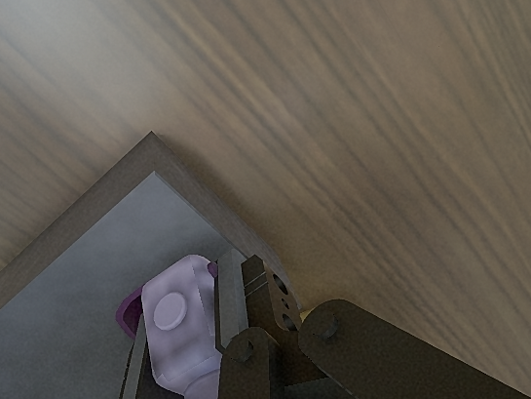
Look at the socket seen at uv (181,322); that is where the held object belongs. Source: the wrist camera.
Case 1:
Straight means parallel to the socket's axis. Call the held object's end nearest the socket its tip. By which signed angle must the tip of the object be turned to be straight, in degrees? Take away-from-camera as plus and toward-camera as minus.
+13°
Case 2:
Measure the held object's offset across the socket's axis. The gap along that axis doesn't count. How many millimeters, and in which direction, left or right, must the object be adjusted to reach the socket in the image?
7.0 mm, left
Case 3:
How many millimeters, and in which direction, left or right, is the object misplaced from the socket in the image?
7.0 mm, right
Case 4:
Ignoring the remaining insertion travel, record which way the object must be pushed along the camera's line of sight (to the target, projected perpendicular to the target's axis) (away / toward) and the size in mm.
Away, 26.0 mm
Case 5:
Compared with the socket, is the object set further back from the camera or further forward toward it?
Further forward
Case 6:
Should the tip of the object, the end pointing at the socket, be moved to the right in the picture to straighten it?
Yes
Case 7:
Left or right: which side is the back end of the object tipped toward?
Right
